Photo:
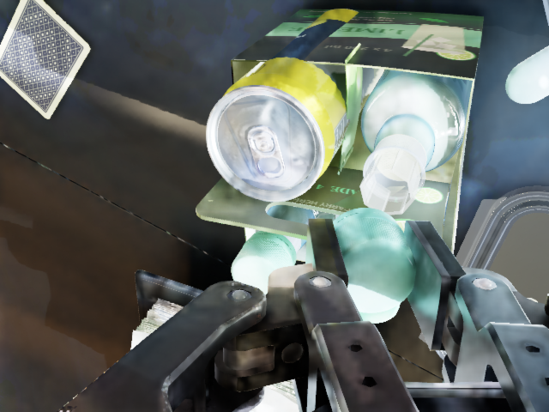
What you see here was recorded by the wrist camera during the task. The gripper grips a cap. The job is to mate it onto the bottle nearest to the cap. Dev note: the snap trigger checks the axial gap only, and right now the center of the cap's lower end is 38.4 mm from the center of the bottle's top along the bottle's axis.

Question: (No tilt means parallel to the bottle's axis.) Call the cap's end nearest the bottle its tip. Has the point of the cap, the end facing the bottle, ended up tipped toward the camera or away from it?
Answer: Away from it
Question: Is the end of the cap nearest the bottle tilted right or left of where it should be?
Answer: left
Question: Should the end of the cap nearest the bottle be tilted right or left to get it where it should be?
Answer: right
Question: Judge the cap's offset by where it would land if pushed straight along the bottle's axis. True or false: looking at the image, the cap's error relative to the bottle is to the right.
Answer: False
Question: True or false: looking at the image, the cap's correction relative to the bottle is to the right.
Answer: True
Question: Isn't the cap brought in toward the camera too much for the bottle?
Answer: Yes
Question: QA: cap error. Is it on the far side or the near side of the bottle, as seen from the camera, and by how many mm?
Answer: Near side, 2.4 mm
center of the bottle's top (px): x=386, y=192
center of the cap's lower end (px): x=362, y=242
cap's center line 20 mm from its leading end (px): x=373, y=276
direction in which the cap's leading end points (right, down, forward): [-0.01, -0.42, 0.91]
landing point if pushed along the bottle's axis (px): x=384, y=186
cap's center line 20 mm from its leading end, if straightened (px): x=347, y=281
